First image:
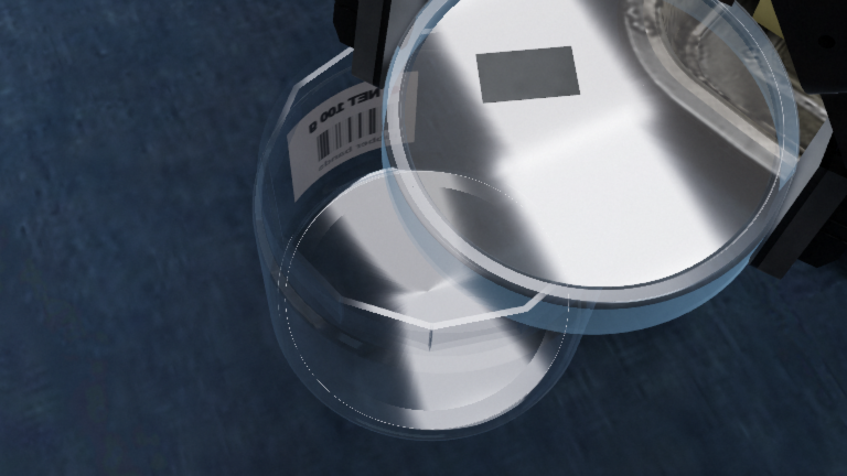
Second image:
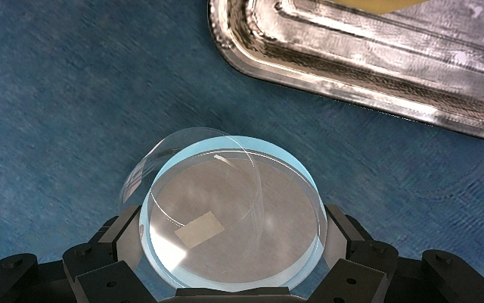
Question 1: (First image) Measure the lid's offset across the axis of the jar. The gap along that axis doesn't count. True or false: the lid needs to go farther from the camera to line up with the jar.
False
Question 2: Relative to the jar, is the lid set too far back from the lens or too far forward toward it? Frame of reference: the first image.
Too far back from the lens, 6.3 mm.
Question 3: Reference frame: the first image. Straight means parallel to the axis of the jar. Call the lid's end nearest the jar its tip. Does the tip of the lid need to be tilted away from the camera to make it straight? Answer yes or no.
no
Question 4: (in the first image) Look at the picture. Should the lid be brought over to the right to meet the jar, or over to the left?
left
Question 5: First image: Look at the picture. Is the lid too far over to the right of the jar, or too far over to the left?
right
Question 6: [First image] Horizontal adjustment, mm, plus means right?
-28.8 mm
